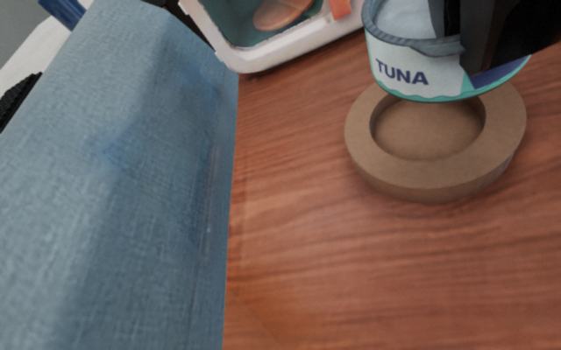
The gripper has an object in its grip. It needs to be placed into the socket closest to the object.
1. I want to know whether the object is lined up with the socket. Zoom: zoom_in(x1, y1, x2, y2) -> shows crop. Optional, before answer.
zoom_in(291, 10, 561, 280)
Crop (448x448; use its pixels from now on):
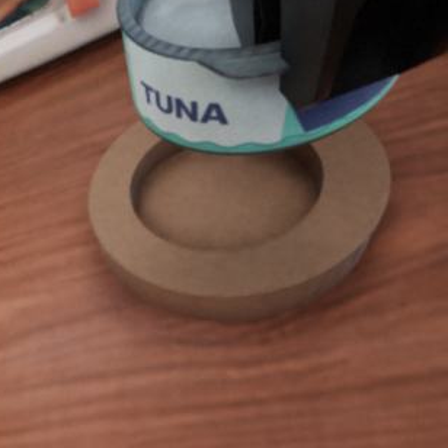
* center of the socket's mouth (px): [217, 179]
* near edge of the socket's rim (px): [214, 251]
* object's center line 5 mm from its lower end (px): [253, 56]
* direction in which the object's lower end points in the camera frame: [0.41, 0.47, 0.78]
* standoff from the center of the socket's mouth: 57 mm
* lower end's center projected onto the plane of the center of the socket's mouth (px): [242, 191]
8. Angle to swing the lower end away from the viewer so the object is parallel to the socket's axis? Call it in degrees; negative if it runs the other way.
0
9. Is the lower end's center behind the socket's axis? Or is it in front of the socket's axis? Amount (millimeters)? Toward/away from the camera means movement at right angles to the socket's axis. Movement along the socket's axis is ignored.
in front, 7 mm
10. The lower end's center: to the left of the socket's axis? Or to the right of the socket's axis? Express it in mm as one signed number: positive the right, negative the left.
9
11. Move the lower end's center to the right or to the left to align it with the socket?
left
